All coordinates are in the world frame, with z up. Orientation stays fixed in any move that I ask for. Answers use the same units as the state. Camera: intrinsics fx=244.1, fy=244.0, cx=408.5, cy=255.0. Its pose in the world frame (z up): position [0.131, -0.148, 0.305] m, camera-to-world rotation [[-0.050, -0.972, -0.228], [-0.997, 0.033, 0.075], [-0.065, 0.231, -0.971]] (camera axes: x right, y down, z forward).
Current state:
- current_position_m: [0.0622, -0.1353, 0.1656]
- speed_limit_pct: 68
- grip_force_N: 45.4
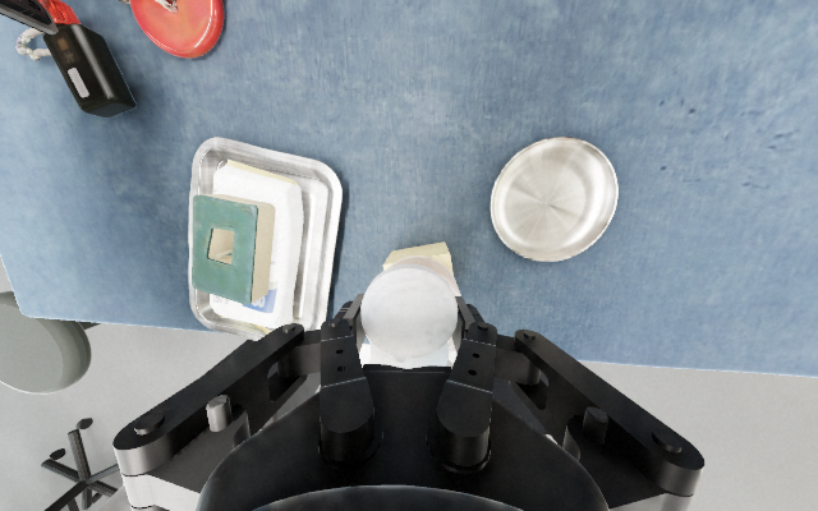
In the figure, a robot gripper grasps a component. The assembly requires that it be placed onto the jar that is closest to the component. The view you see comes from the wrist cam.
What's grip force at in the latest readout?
45.4 N
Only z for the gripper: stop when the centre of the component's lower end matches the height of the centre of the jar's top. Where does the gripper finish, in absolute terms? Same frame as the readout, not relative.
[0.0622, -0.1353, 0.1633]
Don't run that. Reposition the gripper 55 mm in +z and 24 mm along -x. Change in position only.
[-0.0240, 0.0000, 0.0550]
